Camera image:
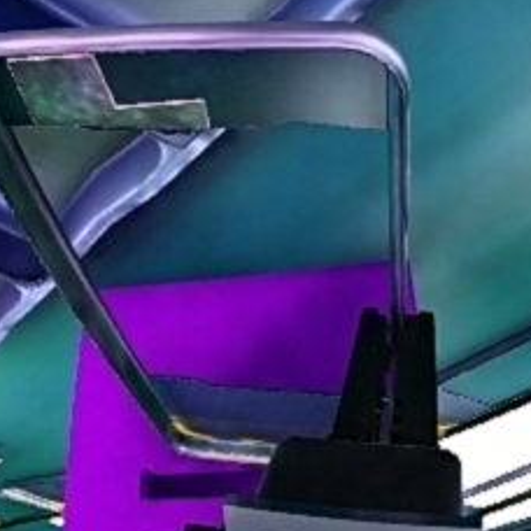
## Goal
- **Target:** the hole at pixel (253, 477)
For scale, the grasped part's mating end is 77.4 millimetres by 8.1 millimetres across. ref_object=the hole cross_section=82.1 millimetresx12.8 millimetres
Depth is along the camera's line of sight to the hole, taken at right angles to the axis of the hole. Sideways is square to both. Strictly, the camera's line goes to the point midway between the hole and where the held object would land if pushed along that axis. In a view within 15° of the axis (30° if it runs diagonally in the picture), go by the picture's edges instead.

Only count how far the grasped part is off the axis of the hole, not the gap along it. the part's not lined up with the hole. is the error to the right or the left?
to the right
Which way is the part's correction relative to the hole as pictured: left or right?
Left
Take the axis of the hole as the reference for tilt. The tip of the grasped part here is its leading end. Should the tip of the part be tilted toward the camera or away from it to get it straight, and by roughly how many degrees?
Away from the camera, 2°
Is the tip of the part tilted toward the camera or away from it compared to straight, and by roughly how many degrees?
Toward the camera, 2°
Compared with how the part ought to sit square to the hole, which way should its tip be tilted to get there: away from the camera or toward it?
Away from the camera
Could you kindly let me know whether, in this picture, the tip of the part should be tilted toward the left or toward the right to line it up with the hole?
The tip should be tilted toward the right.
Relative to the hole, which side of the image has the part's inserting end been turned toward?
Left
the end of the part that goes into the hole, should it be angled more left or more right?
right
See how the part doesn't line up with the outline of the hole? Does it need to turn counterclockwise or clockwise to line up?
counterclockwise
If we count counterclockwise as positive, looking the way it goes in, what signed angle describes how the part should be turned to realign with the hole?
10°
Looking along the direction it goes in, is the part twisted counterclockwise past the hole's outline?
No.
